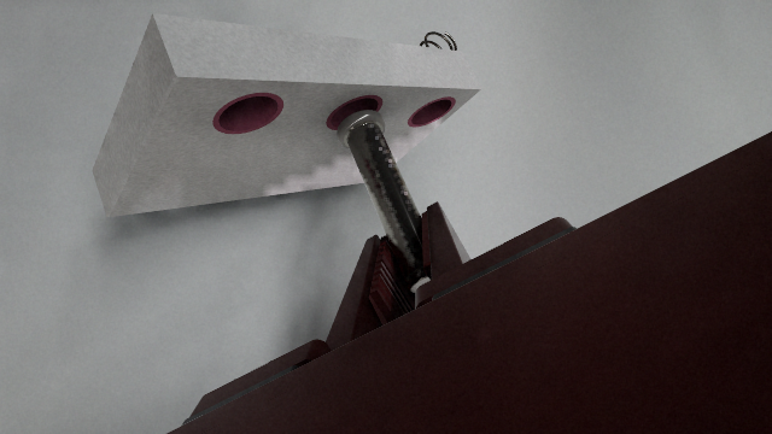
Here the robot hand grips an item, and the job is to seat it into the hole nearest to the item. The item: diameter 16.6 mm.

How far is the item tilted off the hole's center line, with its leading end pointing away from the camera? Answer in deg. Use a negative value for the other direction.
13.2
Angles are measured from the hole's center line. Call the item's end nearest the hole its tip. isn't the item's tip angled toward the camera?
no
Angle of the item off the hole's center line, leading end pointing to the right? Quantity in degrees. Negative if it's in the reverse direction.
0.8
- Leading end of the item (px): (359, 126)
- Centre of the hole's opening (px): (354, 113)
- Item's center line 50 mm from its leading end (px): (416, 254)
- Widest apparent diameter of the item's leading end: 50 px
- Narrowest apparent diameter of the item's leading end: 30 px
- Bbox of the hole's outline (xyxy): [331, 98, 378, 127]
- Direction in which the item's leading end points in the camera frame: [-0.35, -0.83, 0.44]
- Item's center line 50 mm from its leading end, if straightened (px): (422, 261)
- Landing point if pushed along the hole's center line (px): (353, 113)
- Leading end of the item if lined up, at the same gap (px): (360, 125)
